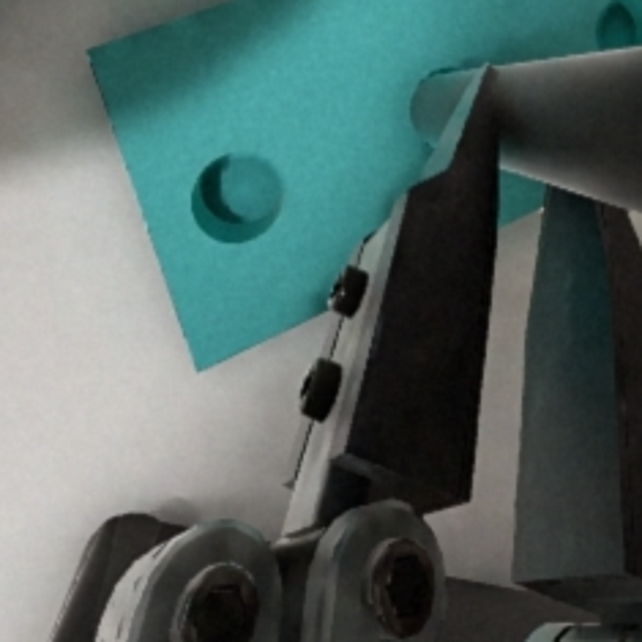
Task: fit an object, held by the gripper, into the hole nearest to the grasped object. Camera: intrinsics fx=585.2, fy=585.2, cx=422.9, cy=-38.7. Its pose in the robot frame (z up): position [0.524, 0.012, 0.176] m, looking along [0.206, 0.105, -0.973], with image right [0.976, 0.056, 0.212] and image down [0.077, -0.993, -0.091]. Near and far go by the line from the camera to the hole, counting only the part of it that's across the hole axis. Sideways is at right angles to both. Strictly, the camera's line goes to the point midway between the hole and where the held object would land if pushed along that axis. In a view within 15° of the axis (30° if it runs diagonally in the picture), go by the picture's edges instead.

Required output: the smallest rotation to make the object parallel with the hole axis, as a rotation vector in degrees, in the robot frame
[7, -1, 0]

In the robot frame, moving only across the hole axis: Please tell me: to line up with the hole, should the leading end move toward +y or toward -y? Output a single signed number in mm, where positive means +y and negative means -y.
0

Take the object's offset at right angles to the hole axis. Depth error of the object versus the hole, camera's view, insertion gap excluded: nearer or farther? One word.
nearer

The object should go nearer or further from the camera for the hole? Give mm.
Further, 3 mm.

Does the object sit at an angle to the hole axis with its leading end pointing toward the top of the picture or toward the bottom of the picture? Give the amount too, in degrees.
down, 7°

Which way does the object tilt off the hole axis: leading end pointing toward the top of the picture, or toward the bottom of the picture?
down
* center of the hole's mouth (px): (450, 108)
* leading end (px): (444, 110)
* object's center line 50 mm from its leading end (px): (516, 116)
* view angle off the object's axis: 15°
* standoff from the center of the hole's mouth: 5 mm
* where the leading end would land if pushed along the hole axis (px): (439, 107)
